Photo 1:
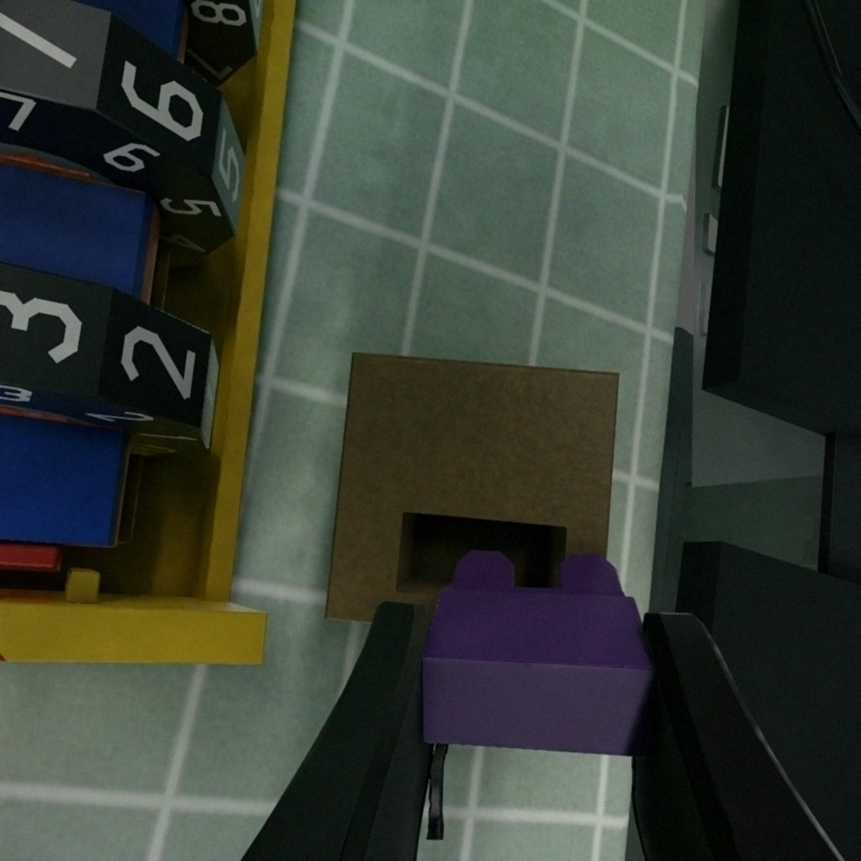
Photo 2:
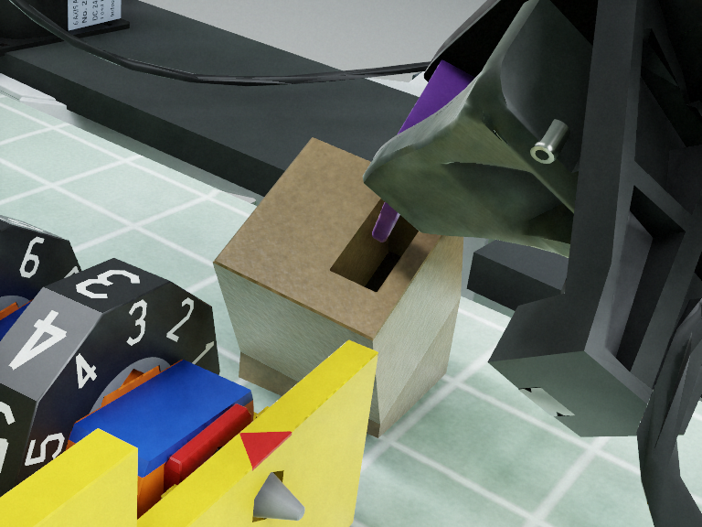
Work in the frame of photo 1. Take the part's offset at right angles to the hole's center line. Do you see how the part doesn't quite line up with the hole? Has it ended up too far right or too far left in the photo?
It's ended up too far right.

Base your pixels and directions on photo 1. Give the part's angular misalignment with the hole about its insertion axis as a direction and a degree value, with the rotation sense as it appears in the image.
anticlockwise 4.2 deg

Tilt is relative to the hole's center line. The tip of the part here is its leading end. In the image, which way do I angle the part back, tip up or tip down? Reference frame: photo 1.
Tip down

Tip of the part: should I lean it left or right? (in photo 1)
Left.

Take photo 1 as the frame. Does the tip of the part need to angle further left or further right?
Further left
